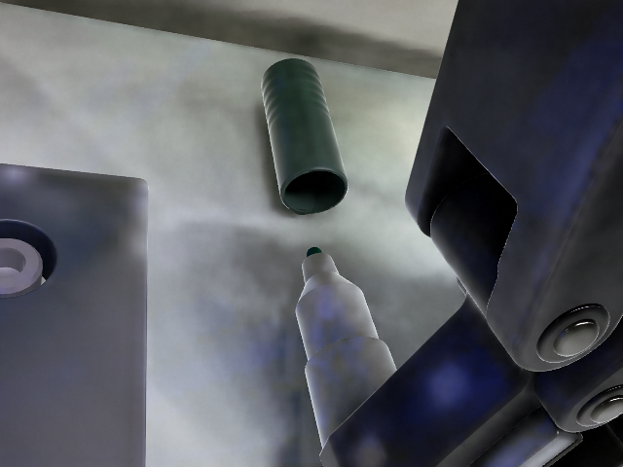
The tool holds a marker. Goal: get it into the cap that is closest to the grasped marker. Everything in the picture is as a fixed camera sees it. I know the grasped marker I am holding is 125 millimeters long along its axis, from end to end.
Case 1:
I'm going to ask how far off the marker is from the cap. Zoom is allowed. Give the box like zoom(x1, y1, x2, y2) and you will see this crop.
zoom(110, 140, 400, 430)
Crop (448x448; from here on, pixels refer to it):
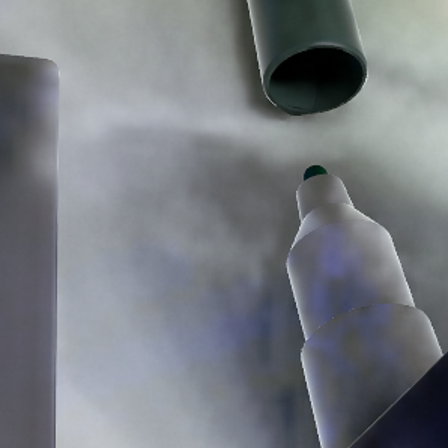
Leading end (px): [313, 168]
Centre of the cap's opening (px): [316, 80]
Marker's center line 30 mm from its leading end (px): [365, 340]
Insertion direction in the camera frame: [-0.16, -0.78, 0.60]
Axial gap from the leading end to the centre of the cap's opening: 16.8 mm
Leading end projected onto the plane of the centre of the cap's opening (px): [296, 84]
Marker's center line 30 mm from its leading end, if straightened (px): [350, 351]

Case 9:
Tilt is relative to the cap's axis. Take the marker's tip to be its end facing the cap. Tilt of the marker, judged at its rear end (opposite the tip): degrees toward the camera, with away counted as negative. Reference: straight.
4.1°

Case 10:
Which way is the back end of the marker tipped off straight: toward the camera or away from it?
The back end is tipped toward the camera.

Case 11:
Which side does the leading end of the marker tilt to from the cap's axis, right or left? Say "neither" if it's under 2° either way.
Left
